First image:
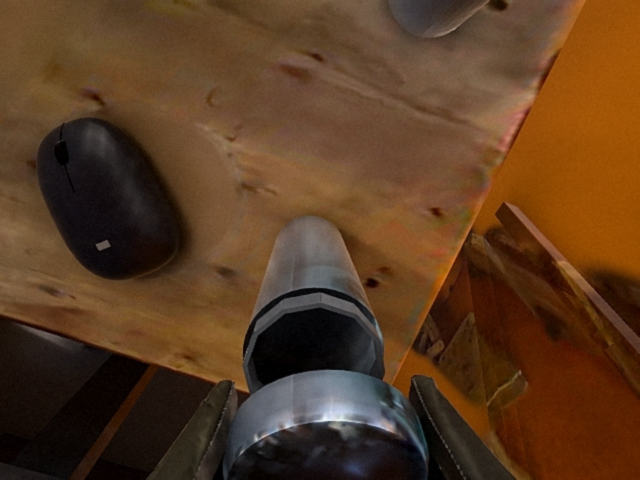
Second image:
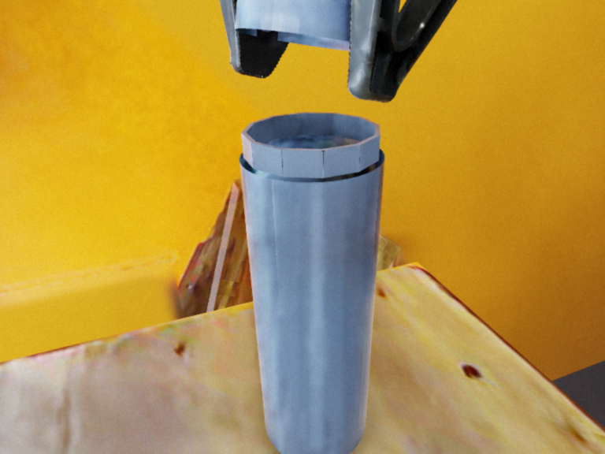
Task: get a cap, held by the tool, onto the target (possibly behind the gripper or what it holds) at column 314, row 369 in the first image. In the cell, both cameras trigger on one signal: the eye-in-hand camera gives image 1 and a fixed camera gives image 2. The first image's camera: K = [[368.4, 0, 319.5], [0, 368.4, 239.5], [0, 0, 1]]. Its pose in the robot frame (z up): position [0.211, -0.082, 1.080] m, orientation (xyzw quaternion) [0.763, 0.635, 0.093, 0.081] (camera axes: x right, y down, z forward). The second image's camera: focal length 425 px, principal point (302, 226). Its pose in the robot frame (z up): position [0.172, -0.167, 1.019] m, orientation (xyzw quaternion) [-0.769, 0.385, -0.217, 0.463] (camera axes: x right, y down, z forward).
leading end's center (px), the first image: (324, 440)
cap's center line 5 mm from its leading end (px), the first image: (325, 460)
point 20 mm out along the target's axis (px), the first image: (316, 416)
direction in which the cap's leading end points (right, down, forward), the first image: [-0.04, -0.45, 0.89]
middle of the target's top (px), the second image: (311, 128)
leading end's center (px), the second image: (314, 42)
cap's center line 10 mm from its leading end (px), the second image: (320, 3)
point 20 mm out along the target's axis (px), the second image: (310, 58)
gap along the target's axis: 23.8 mm
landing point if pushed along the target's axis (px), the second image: (315, 125)
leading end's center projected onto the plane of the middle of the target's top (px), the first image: (320, 379)
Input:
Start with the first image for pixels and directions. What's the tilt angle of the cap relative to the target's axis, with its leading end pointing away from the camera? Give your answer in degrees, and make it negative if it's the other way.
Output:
-13
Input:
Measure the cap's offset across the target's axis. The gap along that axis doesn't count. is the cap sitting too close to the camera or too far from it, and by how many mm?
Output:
too far from the camera, 3.5 mm
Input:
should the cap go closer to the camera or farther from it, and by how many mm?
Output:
closer to the camera, 3.5 mm
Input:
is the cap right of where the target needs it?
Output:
yes
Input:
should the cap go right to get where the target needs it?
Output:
no
